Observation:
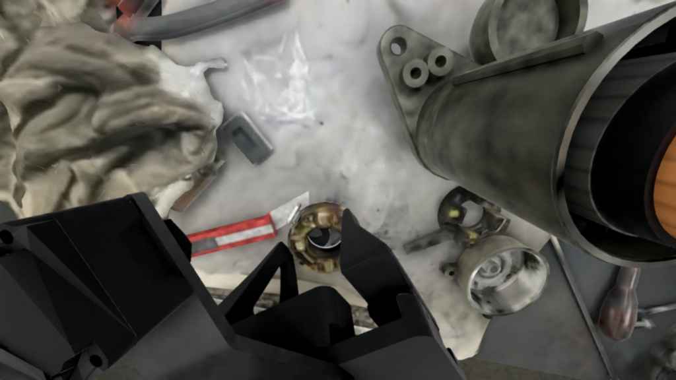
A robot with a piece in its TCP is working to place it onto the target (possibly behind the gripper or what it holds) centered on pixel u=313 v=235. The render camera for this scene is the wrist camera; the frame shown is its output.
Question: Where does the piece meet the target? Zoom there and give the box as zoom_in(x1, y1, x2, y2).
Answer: zoom_in(240, 160, 390, 310)
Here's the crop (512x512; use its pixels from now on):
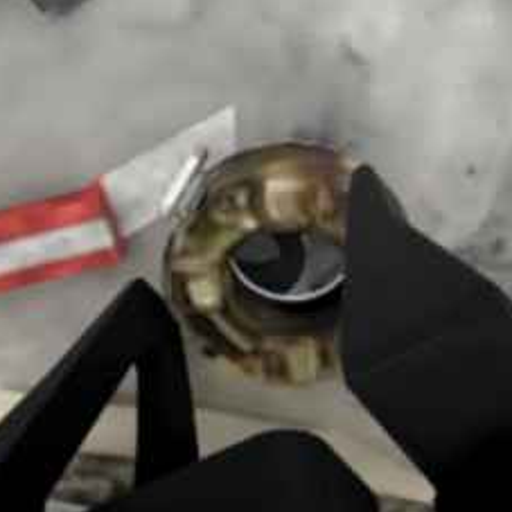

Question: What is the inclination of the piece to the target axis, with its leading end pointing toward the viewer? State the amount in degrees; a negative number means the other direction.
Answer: 6

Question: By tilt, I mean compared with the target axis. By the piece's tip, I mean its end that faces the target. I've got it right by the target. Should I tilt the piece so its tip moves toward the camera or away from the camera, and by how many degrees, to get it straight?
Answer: Tip away from the camera, 6°

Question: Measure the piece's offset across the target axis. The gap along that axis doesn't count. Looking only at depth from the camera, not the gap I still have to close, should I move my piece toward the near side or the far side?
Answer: Toward the far side.

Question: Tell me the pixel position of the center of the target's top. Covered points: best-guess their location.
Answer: (250, 255)

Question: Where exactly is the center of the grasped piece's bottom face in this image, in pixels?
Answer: (291, 244)

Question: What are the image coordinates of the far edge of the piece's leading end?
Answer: (281, 337)

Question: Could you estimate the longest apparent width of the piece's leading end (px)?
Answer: 230 px

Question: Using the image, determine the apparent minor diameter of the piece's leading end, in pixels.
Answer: 196 px

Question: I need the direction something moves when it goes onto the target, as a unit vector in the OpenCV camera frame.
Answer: [-0.03, -0.29, 0.96]

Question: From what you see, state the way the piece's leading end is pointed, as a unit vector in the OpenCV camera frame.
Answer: [-0.02, -0.39, 0.92]

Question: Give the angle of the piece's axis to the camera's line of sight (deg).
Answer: 33 deg

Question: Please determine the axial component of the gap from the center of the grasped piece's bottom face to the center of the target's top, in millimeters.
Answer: 6.4 mm

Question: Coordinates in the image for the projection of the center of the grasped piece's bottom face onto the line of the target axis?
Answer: (248, 268)

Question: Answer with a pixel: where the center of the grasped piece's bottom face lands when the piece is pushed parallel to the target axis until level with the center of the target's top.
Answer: (292, 232)

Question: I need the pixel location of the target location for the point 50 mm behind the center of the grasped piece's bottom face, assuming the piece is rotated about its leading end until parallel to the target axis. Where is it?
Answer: (285, 375)
